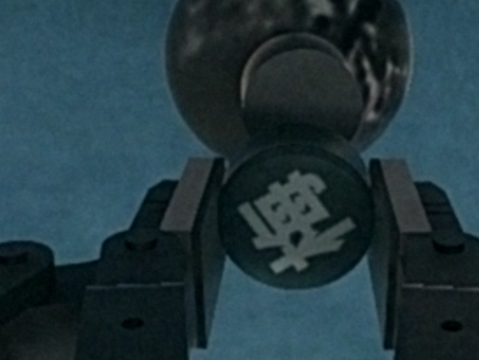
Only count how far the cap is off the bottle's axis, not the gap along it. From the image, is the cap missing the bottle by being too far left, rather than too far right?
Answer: Yes
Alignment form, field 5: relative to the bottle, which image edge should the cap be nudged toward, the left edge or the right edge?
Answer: Right edge
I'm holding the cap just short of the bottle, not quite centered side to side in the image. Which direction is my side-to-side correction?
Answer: Rightward.
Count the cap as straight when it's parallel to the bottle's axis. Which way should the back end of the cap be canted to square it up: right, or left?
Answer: It should be canted right.
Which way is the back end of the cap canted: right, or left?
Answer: It's canted left.
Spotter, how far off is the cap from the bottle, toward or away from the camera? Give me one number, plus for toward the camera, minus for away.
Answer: -16 mm
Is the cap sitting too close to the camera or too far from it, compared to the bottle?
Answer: Too far
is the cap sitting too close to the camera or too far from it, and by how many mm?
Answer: too far from the camera, 16 mm
